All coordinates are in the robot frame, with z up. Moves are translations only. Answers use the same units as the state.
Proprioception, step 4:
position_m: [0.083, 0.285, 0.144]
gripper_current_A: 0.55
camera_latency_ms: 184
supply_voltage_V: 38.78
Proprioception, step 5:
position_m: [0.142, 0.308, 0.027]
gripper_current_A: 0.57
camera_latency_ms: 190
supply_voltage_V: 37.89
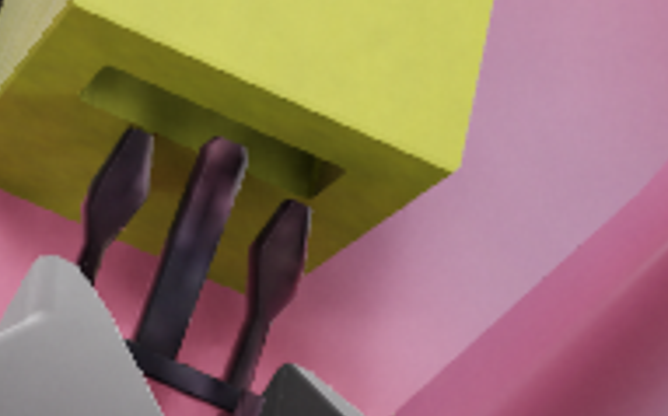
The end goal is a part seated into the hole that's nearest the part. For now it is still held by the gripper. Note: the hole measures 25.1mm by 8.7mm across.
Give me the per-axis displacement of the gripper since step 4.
[0.059, 0.023, -0.117]
